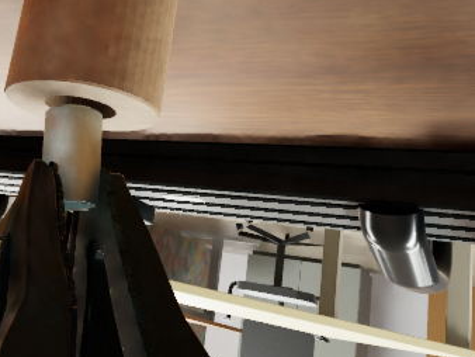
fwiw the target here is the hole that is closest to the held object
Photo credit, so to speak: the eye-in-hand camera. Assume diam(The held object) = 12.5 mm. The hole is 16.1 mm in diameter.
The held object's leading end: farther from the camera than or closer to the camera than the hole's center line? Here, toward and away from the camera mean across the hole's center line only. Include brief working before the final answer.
Leading end at (74, 112), hole at (80, 107)
Gap along the axis ≈ 2.0 mm
Pushed straight in, it lands at (75, 104)
Its miss has a component of 2.7 px closer to the camera
Scale that way ≈ 1.27 px/mm
Offset = 2.7 / 1.27 = 2.1 mm
Answer: closer
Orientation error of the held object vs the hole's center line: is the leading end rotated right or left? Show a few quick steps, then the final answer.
Leading end at (74, 112)
20 mm back along its center line: (68, 203)
If it were straight, that would be at (57, 202)
The difference has a component of 11.4 px right
At about 4.81 px/mm, that's 11.4 / 4.81 = 2.4 mm
Its tail end leans asin(2.4 / 20) = 7° that way, so its leading end points left
Answer: left
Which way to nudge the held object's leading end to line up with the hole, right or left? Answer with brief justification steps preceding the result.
Leading end at (74, 112), hole at (80, 107)
Gap along the axis ≈ 2.0 mm
Pushed straight in, it lands at (75, 104)
Its miss has a component of 5.0 px left
Scale that way ≈ 4.57 px/mm
Offset = 5.0 / 4.57 = 1.1 mm
Answer: right
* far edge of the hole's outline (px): (78, 117)
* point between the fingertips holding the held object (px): (69, 180)
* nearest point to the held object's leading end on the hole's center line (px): (78, 116)
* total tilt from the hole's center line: 7°
